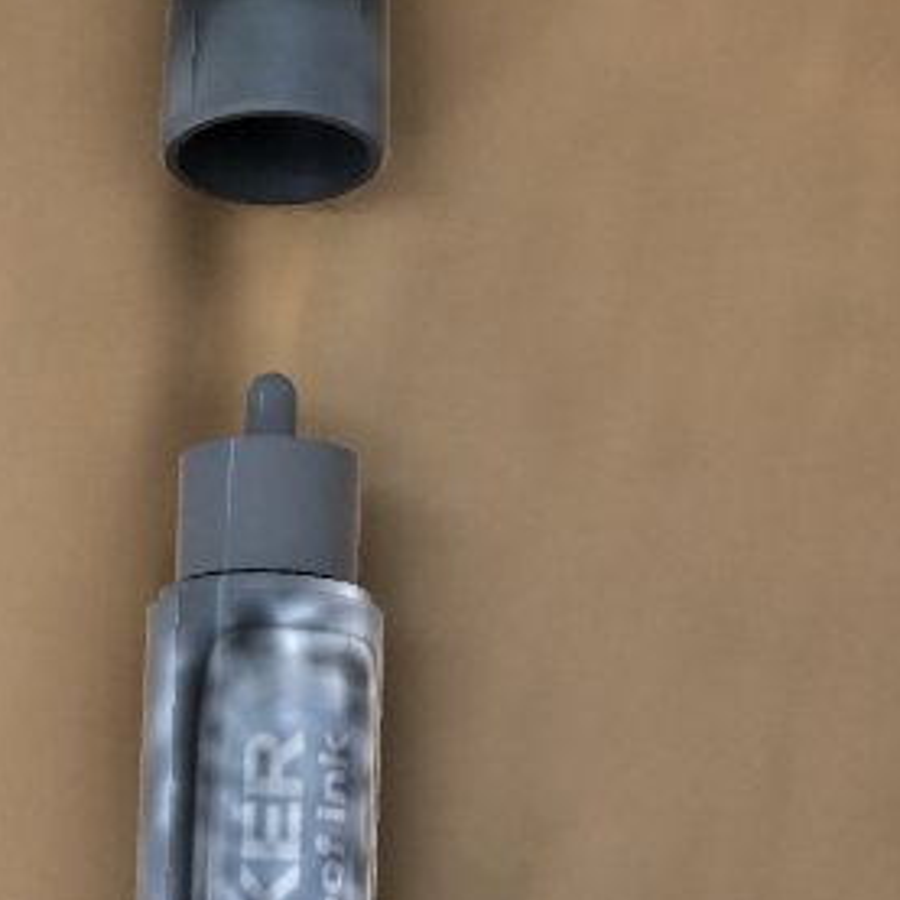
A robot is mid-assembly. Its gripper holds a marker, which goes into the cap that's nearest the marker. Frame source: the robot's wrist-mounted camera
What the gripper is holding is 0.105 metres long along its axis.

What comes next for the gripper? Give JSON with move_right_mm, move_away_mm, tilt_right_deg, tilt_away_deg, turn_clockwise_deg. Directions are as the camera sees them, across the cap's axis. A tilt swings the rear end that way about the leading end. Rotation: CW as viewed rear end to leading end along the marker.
{"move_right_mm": -0.5, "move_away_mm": 3.0, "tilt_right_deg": 0, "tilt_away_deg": -2, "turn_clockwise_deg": 0}
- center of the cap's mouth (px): [273, 160]
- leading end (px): [272, 372]
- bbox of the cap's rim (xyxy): [177, 116, 370, 201]
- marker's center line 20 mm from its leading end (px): [264, 617]
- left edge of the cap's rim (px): [175, 160]
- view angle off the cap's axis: 65°
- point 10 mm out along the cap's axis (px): [269, 277]
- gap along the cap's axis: 19 mm
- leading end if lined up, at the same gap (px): [266, 385]
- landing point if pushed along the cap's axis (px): [279, 144]
